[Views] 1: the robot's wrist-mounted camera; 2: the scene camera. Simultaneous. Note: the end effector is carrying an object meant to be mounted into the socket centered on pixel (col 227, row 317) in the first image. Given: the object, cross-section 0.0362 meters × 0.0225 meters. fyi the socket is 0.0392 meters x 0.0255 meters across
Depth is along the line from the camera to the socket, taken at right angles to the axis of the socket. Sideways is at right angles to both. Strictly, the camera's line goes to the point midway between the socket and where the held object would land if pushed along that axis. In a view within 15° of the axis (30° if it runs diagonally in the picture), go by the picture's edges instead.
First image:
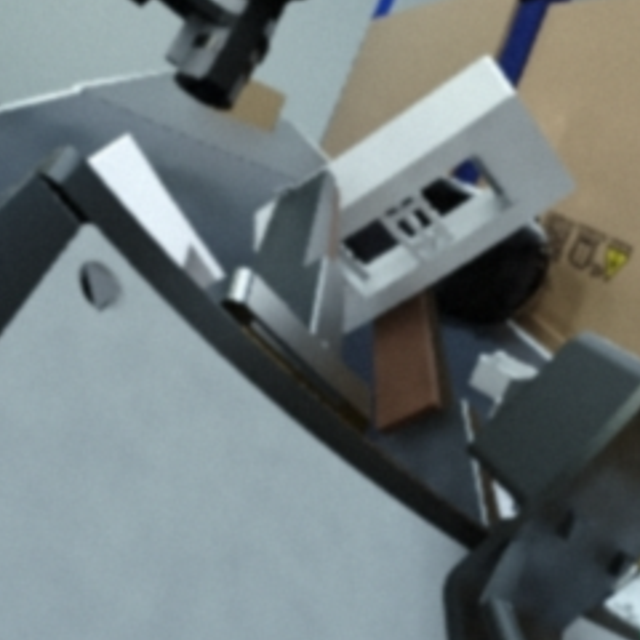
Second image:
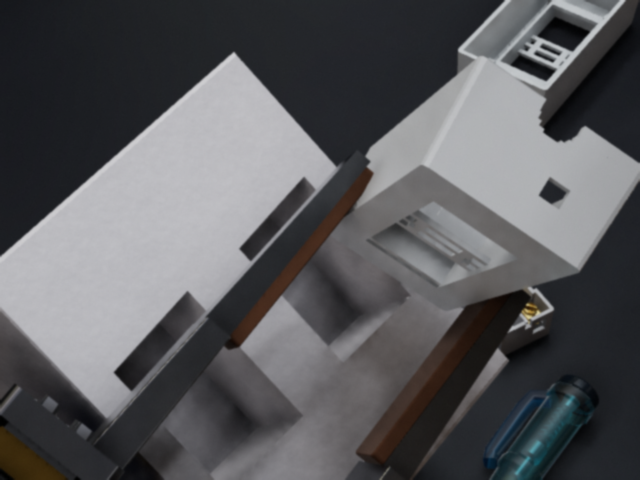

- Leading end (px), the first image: [294, 279]
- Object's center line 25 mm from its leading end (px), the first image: [367, 233]
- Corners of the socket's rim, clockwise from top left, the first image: [190, 242], [270, 349], [270, 397], [175, 277]
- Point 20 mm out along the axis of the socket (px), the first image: [291, 280]
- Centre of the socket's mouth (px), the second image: [325, 270]
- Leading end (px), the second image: [408, 231]
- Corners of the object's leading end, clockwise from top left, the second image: [369, 149], [496, 234], [448, 315], [319, 228]
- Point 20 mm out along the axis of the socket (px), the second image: [362, 252]
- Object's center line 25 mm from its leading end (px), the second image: [441, 214]
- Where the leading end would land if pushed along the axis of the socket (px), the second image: [374, 248]
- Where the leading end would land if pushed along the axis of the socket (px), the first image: [241, 309]

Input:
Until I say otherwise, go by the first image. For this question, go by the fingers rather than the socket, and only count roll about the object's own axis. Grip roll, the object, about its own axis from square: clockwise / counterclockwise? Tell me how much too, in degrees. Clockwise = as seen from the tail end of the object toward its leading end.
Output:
6 deg counterclockwise

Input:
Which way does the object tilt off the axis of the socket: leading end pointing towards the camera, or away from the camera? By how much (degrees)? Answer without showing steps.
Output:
13 deg away

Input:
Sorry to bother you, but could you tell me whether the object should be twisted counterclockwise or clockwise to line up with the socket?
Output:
Clockwise

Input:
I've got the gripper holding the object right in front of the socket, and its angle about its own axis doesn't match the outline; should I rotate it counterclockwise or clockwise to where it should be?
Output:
Rotate it 13° clockwise.

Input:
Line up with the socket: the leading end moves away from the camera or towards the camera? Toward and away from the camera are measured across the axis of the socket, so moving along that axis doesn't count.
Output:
Towards

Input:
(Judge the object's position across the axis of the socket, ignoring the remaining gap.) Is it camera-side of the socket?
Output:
No.
